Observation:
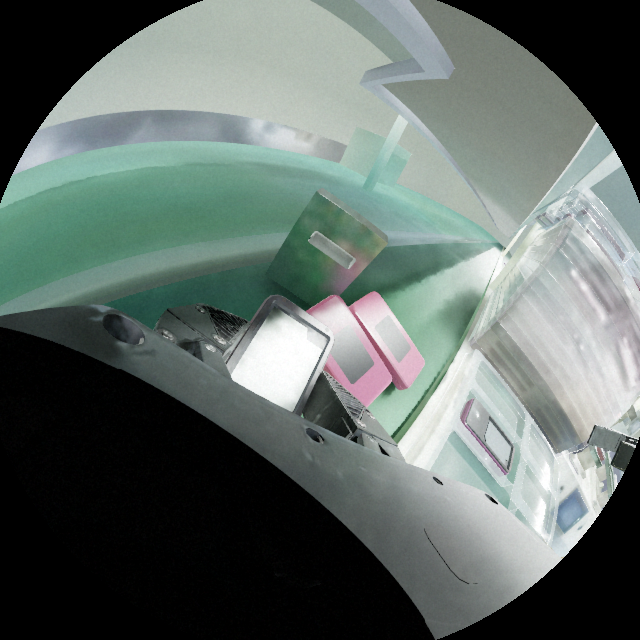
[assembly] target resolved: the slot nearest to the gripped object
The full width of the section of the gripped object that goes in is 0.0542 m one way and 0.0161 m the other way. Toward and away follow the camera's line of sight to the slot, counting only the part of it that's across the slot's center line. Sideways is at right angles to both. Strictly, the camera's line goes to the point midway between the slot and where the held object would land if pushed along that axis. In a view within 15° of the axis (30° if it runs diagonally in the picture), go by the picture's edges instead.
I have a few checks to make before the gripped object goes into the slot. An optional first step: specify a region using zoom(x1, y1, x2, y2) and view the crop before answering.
zoom(150, 180, 440, 470)
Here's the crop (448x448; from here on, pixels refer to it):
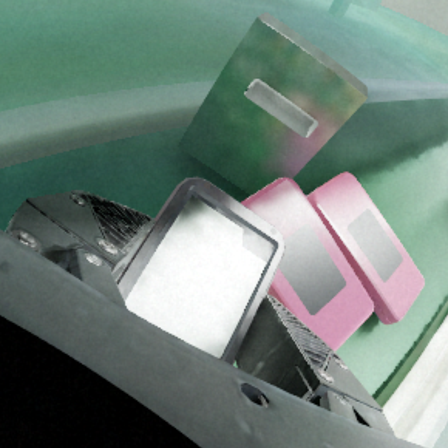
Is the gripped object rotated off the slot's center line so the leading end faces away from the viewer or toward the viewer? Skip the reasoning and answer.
toward
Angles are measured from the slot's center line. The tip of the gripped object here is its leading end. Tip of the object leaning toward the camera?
Yes
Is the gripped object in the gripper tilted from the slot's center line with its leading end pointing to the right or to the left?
right
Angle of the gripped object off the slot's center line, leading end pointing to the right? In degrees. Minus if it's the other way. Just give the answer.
+3.7
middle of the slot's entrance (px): (281, 108)
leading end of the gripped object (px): (237, 208)
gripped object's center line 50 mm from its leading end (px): (181, 307)
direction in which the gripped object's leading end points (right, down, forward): [0.40, -0.77, 0.50]
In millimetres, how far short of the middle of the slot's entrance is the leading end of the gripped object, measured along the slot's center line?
Can't tell exactly from this far: probably 101 to 128 mm. A closer look would settle it.
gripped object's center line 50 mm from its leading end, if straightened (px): (196, 296)
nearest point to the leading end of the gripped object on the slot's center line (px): (231, 208)
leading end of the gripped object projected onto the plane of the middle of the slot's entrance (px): (285, 107)
